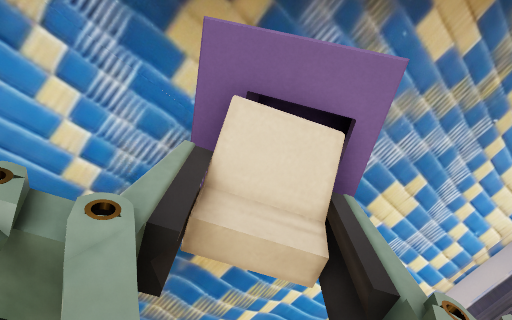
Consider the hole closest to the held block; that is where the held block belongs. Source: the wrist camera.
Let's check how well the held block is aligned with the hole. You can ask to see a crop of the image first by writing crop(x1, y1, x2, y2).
crop(170, 10, 440, 280)
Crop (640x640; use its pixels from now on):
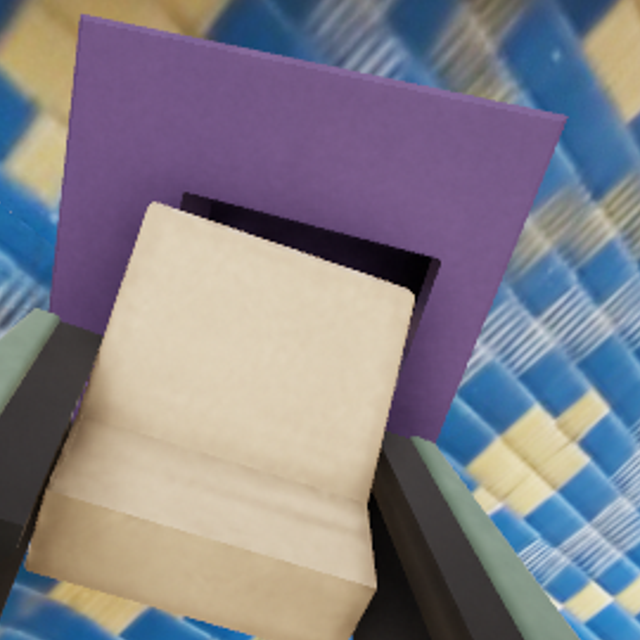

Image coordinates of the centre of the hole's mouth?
[275, 344]

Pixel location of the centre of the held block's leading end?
[237, 366]

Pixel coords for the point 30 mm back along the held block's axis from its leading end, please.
[239, 446]

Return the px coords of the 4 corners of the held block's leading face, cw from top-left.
[151, 200], [410, 289], [308, 505], [81, 435]

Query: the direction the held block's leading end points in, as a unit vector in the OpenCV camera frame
[0.03, -0.37, 0.93]

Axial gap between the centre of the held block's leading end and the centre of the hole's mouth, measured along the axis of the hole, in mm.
15.5 mm

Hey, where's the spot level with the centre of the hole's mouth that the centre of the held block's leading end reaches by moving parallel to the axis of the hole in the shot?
[256, 340]

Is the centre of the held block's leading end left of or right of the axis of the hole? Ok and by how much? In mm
Left, 4.0 mm

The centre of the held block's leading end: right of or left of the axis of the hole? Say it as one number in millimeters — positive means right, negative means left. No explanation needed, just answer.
-4.0

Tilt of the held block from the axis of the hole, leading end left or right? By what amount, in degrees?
Left, 15.7°

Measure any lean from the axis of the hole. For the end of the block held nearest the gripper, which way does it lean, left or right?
right

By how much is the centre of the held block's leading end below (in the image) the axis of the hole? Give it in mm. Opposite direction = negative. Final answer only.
-0.5

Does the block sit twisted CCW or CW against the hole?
It sits twisted 6.8° CW.

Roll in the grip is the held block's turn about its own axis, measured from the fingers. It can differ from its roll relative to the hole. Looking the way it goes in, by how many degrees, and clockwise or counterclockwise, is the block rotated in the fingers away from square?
It's rotated 1.6° counterclockwise away from square.

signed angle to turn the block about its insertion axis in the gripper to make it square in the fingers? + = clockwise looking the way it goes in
+1.6°
